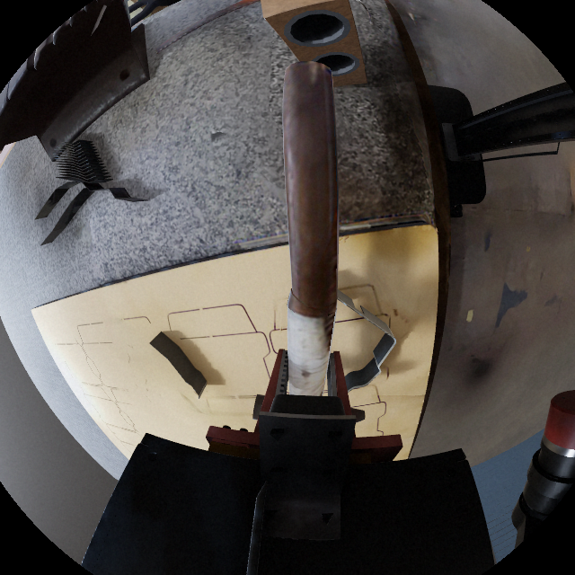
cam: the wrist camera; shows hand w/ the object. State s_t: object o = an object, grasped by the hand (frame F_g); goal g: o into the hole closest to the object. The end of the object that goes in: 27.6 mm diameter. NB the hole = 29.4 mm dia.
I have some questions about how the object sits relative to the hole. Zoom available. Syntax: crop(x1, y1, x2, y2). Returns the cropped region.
crop(160, 10, 460, 310)
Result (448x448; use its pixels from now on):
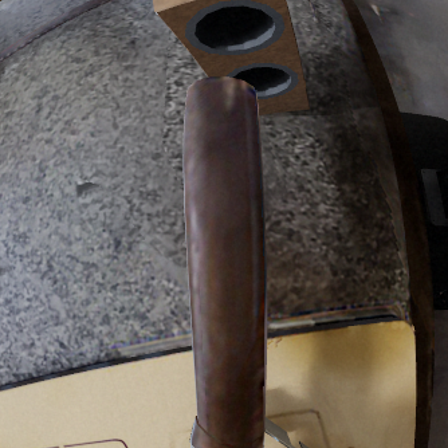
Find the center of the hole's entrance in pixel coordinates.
(235, 29)
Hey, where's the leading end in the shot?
(221, 92)
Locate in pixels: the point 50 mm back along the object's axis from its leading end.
(224, 212)
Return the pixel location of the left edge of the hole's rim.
(195, 35)
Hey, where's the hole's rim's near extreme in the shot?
(230, 6)
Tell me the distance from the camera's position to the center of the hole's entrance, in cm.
15.6 cm
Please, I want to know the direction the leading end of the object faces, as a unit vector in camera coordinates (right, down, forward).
[-0.01, -0.94, -0.34]
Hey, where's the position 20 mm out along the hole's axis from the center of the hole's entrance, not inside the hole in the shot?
(244, 67)
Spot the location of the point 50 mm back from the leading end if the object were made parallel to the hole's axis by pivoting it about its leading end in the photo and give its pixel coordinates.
(240, 211)
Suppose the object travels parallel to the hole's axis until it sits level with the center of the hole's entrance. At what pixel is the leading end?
(212, 45)
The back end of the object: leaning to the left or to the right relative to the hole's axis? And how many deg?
left, 6.4°
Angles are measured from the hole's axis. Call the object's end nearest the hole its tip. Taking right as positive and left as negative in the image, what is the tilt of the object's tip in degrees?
6.4°
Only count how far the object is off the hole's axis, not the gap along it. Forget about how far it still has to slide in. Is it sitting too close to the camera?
No
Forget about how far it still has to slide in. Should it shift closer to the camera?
Yes
